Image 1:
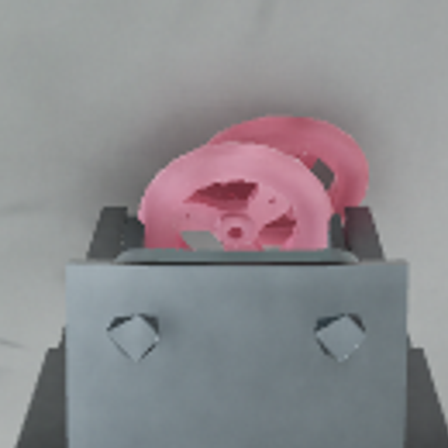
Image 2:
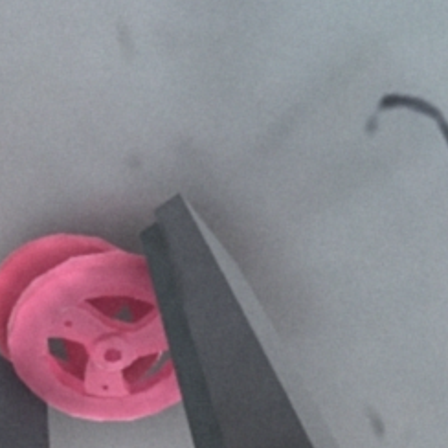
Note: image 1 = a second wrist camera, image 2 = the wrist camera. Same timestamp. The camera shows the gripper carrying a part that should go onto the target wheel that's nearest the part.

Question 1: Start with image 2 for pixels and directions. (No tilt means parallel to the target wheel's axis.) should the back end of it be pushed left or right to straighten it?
left

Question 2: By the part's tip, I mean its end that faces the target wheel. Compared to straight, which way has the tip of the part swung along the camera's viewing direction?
Toward the camera

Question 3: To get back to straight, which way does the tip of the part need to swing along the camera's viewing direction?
Away from the camera

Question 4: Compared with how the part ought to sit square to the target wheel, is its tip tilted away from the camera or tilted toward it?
Toward it

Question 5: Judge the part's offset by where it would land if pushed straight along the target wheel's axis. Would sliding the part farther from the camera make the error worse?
No

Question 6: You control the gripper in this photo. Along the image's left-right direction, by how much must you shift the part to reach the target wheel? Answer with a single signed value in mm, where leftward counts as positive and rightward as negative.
+6 mm

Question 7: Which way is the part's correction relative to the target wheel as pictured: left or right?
Left
